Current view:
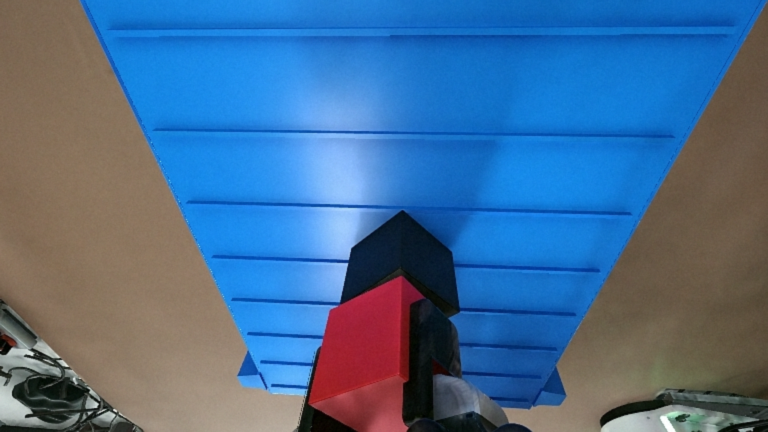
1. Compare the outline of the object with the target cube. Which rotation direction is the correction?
Counterclockwise

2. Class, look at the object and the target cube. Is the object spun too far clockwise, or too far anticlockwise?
clockwise

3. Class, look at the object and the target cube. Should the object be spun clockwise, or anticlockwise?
anticlockwise

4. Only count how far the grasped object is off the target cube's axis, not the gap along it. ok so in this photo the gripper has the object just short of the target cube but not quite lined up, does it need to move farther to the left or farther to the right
farther to the right

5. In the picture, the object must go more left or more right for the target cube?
More right

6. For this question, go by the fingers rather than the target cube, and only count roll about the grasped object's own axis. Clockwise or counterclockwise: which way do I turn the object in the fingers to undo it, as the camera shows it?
counterclockwise

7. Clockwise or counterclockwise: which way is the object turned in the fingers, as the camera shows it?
clockwise

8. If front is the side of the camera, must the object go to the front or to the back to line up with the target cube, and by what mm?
To the back, 1.7 mm.

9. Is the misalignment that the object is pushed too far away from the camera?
No
